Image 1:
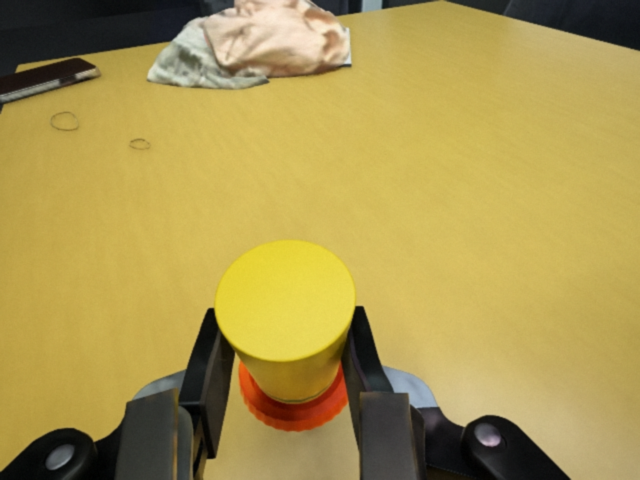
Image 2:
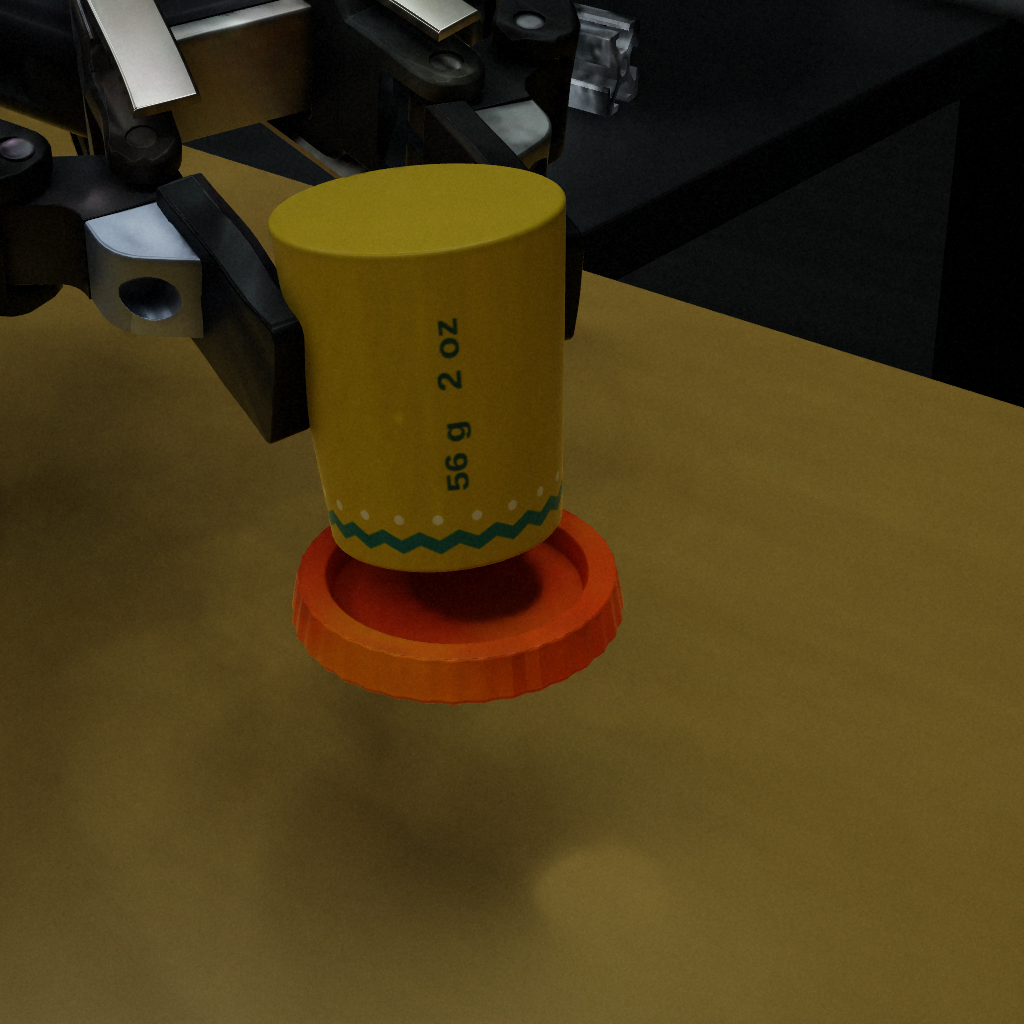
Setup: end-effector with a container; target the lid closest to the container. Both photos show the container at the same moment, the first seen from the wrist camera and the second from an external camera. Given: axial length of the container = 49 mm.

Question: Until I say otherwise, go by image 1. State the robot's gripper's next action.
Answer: Tilt the container's rear end 7 degrees further from the camera, pivoting on its bottom. Move the container 3 mm further from the camera. Then push it straight in.
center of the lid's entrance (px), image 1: [296, 362]
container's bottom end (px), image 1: [295, 359]
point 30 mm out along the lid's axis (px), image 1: [290, 319]
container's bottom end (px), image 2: [447, 521]
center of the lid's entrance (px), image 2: [457, 568]
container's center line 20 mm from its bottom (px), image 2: [435, 397]
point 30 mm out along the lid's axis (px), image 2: [453, 391]
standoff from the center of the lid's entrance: 7 mm
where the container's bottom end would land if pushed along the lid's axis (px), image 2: [448, 560]
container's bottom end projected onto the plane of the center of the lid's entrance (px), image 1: [297, 367]
